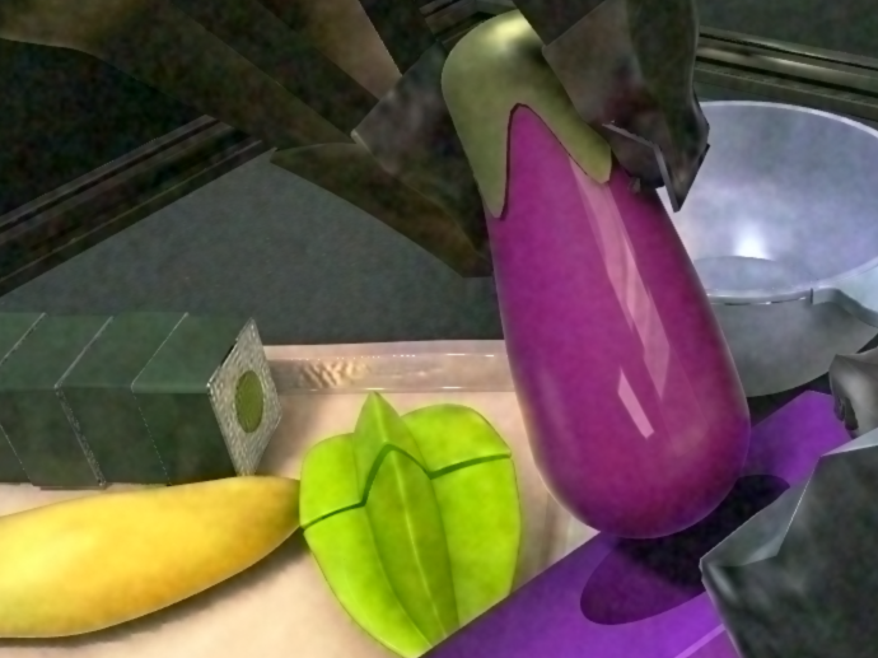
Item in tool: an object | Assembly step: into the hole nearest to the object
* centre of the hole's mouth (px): (684, 545)
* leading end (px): (672, 530)
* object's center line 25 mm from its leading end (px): (619, 364)
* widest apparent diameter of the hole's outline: 243 px
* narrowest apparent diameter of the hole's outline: 91 px
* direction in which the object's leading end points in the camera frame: [0.30, 0.95, 0.11]
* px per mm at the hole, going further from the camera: 2.6
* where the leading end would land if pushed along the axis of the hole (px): (681, 545)
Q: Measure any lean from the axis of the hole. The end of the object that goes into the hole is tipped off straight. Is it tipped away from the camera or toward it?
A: toward
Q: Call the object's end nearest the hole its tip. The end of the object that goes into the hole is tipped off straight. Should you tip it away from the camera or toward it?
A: away
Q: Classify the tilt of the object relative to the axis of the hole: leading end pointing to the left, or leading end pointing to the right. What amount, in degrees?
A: 14° left
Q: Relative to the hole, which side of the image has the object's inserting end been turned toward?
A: Left
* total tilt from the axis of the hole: 15°
